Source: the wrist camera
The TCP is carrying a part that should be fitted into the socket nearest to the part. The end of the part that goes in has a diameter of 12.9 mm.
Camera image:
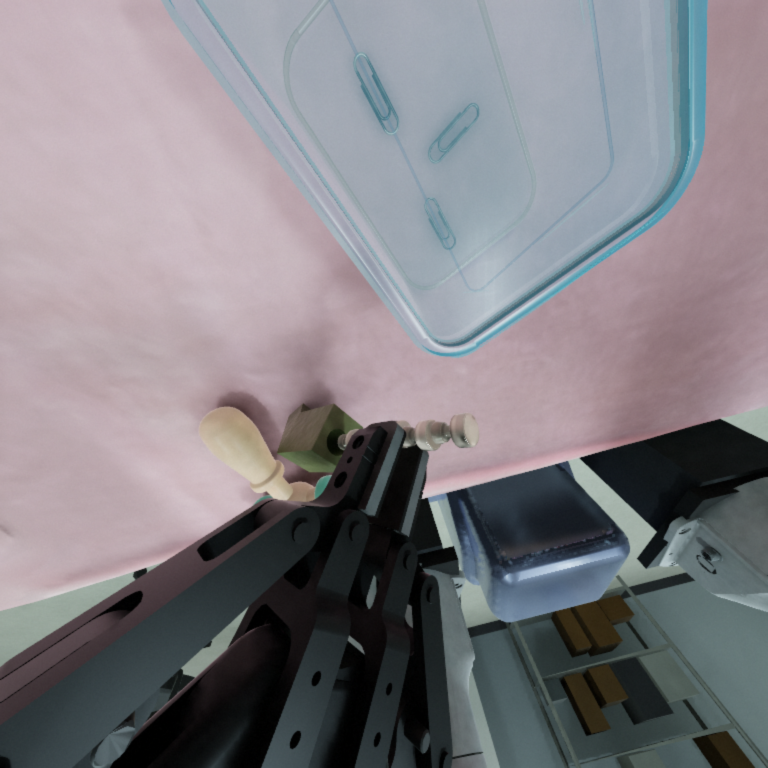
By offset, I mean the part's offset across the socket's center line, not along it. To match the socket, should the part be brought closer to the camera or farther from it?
Closer
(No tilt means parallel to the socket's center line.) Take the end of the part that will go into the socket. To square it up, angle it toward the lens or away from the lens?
Toward the lens
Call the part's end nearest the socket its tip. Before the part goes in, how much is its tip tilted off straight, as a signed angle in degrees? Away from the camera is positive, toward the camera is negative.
+3.7°
